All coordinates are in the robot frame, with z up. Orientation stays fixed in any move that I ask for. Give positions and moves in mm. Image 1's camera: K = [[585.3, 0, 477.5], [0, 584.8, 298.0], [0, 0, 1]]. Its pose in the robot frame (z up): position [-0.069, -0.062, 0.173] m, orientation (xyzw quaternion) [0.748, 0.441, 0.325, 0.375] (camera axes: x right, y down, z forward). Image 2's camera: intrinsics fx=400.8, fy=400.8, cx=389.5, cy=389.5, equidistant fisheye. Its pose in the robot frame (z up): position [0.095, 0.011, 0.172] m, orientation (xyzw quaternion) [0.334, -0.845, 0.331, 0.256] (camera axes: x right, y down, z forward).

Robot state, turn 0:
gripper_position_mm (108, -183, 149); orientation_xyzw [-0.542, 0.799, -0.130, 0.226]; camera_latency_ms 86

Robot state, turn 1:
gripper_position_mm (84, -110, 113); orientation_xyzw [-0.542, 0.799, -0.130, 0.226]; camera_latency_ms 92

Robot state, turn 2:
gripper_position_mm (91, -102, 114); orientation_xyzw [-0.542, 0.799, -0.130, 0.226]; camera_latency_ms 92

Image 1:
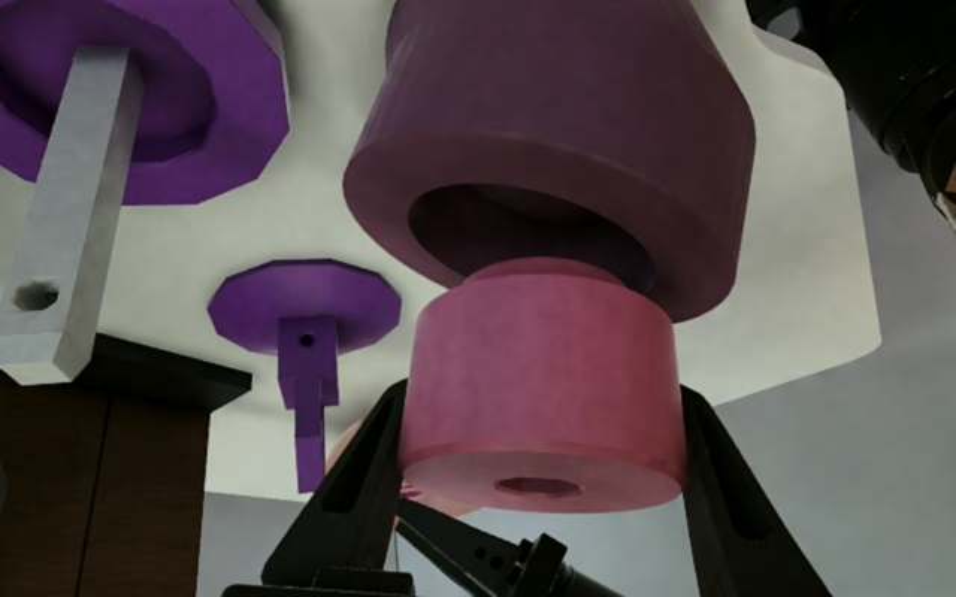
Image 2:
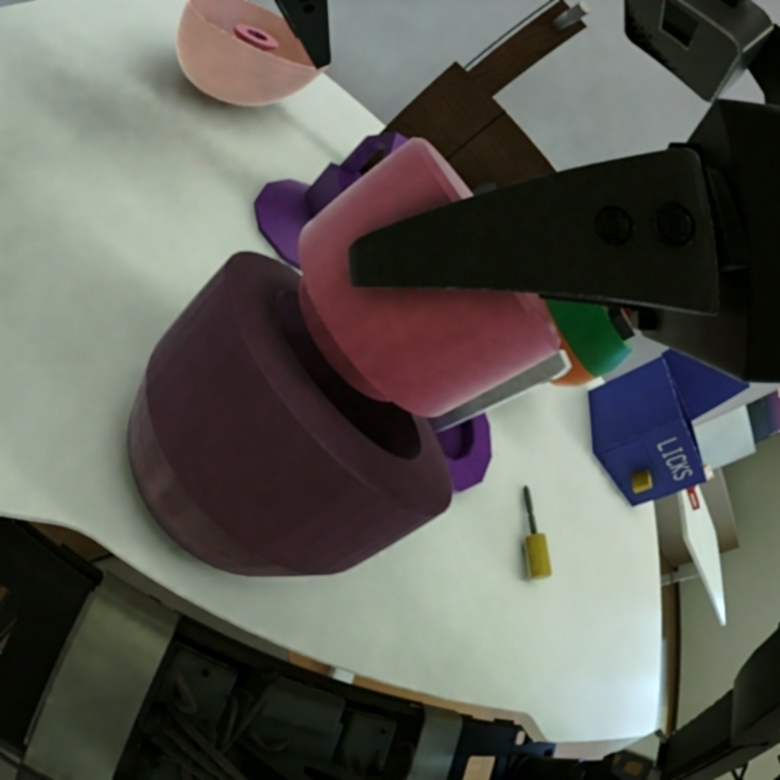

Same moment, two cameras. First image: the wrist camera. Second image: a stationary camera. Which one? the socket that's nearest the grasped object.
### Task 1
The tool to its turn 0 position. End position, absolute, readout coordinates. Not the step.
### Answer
(108, -183, 149)

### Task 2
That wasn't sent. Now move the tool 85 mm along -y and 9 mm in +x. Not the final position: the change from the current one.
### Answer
(9, -85, 0)
